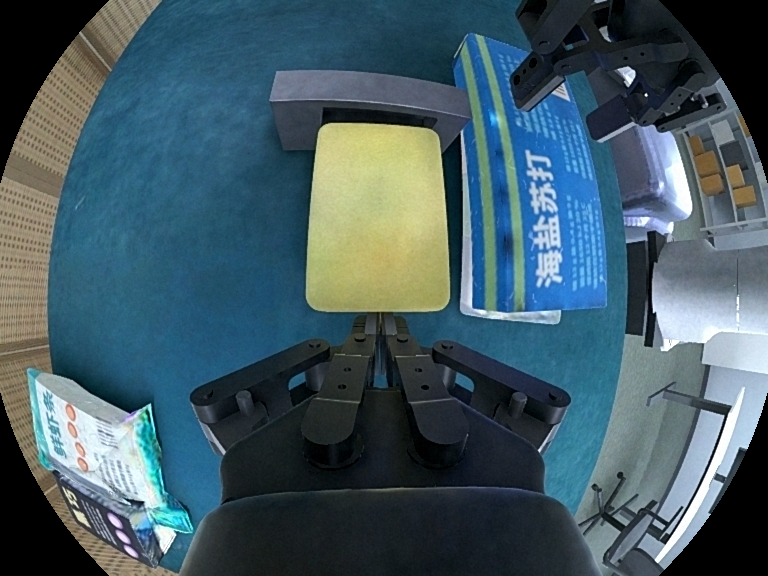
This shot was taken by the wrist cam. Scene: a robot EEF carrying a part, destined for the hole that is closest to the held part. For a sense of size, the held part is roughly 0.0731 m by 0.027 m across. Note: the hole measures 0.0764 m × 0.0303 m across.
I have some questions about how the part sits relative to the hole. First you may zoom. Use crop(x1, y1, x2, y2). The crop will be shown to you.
crop(150, 0, 530, 380)
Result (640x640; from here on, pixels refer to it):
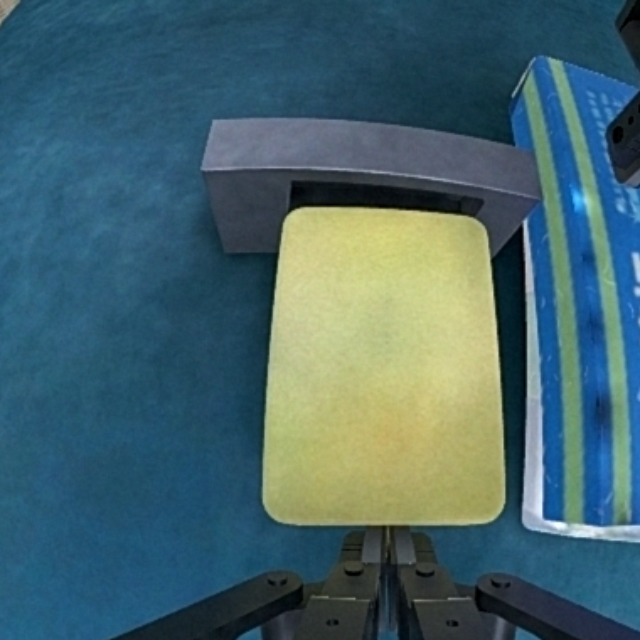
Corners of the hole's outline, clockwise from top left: (285, 180), (486, 199), (462, 236), (287, 222)
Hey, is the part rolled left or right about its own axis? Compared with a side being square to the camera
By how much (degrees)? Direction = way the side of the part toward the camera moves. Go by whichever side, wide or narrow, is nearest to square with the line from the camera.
5° right
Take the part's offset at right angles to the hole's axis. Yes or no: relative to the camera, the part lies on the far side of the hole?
No
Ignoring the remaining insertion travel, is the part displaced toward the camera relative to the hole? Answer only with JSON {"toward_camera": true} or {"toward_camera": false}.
{"toward_camera": true}
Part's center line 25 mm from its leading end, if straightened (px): (384, 284)
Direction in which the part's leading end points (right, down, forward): [0.00, -0.99, 0.10]
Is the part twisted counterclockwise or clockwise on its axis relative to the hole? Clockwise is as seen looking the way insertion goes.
Counterclockwise
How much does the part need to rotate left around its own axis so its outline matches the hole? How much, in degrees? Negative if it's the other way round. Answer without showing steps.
-5
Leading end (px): (384, 228)
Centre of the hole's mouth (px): (382, 207)
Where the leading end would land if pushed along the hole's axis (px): (384, 202)
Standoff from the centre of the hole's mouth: 12.7 mm
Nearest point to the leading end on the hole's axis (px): (382, 233)
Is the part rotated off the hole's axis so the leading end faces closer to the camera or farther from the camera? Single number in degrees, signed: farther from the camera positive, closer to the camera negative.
+5
